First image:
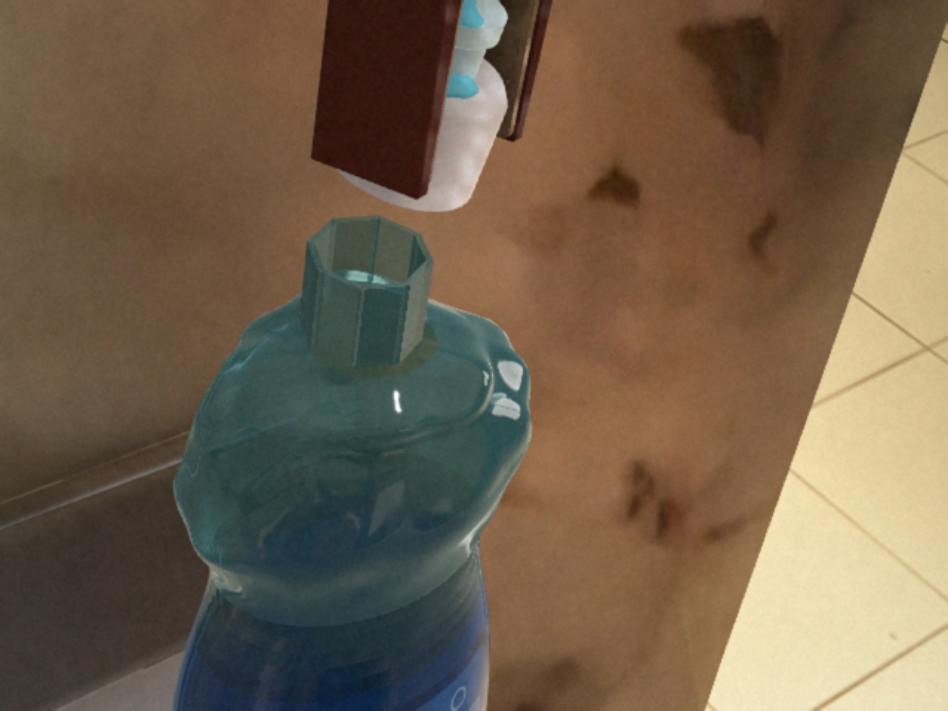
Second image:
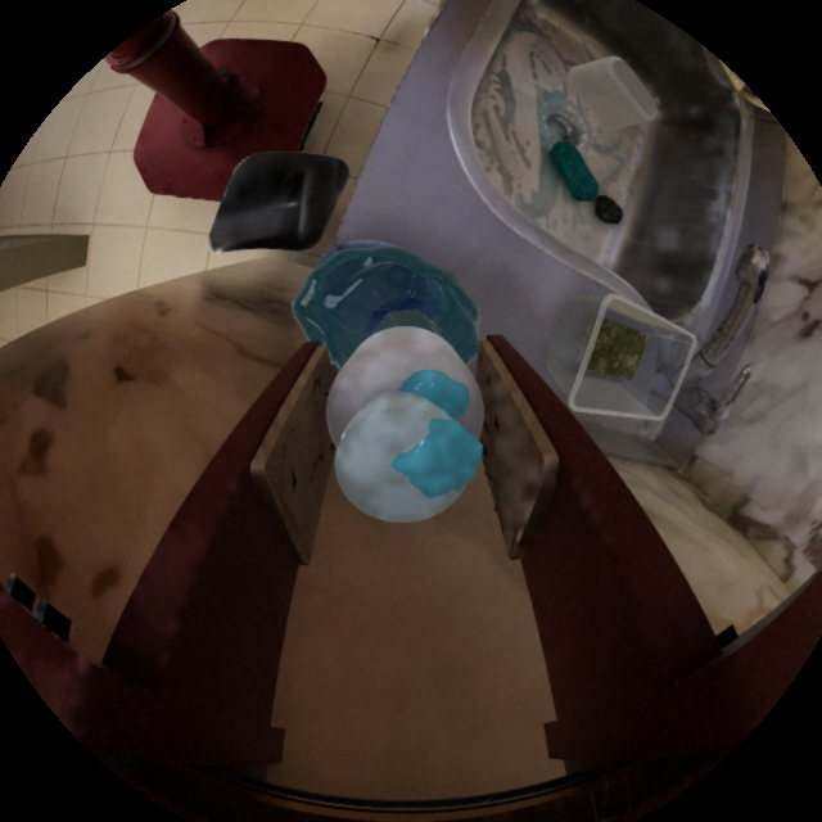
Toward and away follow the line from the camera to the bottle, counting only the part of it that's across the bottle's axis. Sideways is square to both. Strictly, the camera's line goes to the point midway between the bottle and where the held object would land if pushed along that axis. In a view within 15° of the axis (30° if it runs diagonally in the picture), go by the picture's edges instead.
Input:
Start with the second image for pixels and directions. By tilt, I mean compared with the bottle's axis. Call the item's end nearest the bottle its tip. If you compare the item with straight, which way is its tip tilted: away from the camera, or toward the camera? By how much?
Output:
Away from the camera, 12 degrees
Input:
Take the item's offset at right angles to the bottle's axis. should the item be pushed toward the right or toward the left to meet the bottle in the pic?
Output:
toward the right
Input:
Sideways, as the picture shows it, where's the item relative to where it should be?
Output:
Too far left
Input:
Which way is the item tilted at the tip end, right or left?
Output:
Right
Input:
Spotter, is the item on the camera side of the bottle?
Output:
Yes
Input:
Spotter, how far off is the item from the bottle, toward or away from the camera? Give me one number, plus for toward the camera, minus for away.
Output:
+3.0 mm
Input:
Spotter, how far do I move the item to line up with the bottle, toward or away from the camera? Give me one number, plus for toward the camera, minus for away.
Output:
-3.0 mm
